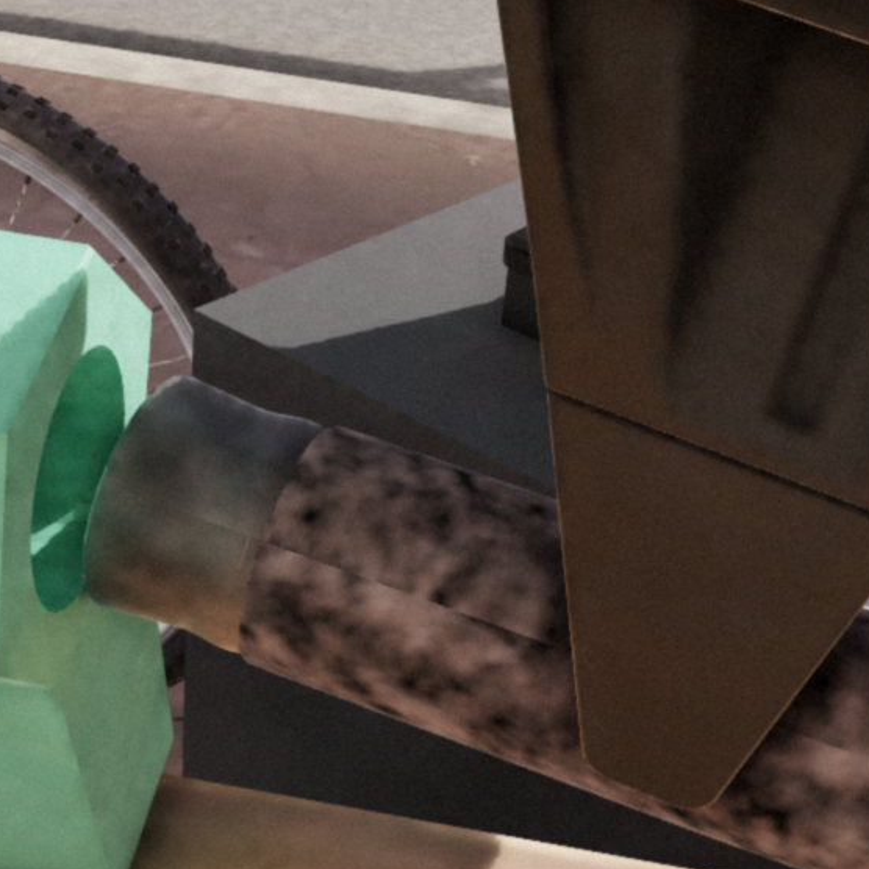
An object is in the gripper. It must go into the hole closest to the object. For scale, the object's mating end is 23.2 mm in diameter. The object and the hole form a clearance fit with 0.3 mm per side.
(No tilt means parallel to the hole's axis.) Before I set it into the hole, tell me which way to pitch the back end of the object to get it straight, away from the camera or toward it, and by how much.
Away from the camera by 3°
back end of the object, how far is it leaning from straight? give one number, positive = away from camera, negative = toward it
-3°
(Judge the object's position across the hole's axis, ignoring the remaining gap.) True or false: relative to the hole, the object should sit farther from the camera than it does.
False
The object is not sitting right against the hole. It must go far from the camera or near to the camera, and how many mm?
Near to the camera, by 8.9 mm.
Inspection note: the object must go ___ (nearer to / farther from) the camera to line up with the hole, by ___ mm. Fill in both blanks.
Nearer to, 8.9 mm
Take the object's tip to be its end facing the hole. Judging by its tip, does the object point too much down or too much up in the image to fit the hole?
up
